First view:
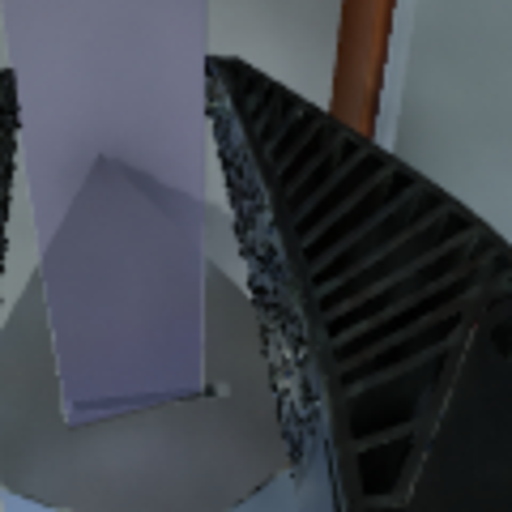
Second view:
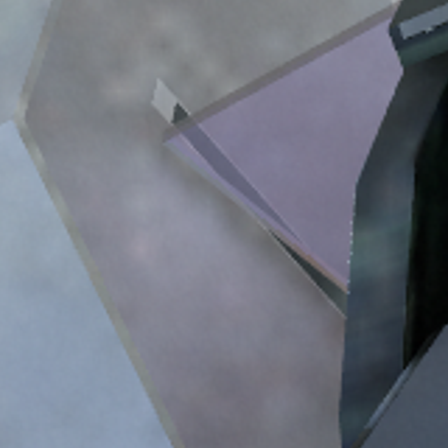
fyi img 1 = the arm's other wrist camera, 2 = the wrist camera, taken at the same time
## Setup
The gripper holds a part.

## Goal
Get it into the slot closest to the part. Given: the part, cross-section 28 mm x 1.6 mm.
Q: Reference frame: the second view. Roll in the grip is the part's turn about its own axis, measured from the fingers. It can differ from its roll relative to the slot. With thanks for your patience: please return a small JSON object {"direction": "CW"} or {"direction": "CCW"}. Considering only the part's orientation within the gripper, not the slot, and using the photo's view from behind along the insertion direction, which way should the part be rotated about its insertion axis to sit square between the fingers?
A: {"direction": "CW"}
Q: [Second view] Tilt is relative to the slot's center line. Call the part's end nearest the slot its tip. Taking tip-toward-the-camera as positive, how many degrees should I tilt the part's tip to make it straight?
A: 3 degrees
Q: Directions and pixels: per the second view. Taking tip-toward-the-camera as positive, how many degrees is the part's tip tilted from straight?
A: -3 degrees
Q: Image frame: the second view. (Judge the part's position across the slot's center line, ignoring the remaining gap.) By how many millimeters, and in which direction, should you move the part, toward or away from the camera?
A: 4.3 mm away from the camera
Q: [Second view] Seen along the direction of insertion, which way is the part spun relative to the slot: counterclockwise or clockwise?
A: It's spun counterclockwise.
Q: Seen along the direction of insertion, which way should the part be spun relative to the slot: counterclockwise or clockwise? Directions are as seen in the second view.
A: It should be spun clockwise.
